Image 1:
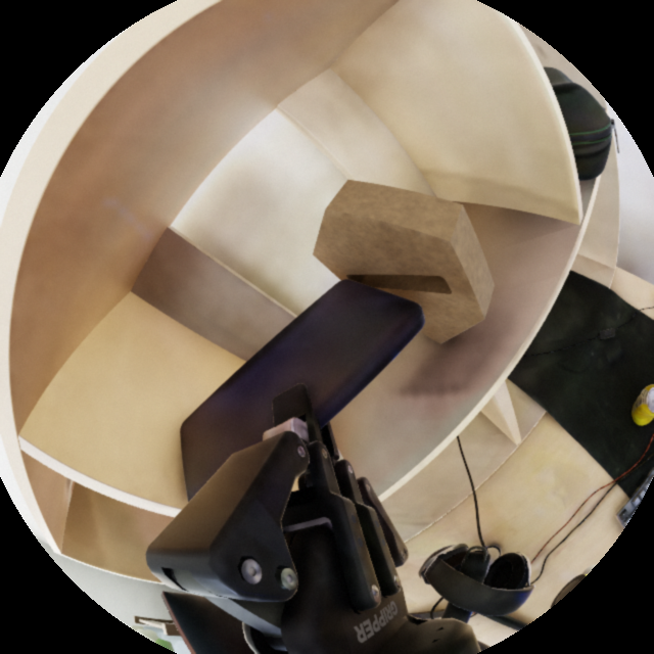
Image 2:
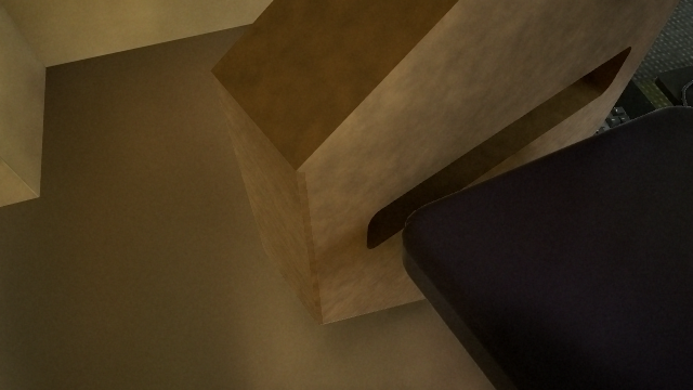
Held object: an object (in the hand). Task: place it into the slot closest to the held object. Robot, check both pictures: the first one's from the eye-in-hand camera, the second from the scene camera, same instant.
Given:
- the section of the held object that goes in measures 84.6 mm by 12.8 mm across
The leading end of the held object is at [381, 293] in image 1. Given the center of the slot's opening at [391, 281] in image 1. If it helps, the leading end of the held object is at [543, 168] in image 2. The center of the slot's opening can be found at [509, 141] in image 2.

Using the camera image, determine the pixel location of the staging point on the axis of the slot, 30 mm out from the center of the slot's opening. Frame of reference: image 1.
[372, 318]
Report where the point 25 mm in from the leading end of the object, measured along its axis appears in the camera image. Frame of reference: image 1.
[355, 317]
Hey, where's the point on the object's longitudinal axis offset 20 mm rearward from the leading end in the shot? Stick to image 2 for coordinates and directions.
[612, 220]
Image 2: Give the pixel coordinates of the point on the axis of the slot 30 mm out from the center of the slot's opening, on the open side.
[610, 225]
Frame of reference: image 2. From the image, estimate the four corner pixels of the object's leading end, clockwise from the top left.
[401, 206], [668, 100], [653, 138], [402, 244]
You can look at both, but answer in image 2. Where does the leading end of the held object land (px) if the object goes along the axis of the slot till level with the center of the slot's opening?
[507, 138]
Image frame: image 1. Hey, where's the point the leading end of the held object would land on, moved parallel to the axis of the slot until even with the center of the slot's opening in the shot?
[388, 279]
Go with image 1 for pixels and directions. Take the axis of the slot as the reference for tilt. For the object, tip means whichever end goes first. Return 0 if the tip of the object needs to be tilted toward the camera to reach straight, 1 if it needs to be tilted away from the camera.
0
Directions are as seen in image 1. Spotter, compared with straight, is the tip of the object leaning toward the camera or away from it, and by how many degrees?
Away from the camera, 3.2°
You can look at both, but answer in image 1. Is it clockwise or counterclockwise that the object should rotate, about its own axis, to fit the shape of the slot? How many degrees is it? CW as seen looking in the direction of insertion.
4.0 deg counterclockwise
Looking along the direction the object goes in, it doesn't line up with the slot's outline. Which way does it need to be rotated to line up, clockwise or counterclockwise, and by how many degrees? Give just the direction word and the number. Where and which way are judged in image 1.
counterclockwise 4.0
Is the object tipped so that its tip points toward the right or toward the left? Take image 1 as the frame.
Its tip points toward the right.
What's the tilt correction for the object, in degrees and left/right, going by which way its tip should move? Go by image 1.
17.6° left
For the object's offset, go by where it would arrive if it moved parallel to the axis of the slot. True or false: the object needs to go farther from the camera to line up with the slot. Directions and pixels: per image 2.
True
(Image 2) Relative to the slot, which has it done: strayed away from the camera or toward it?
toward
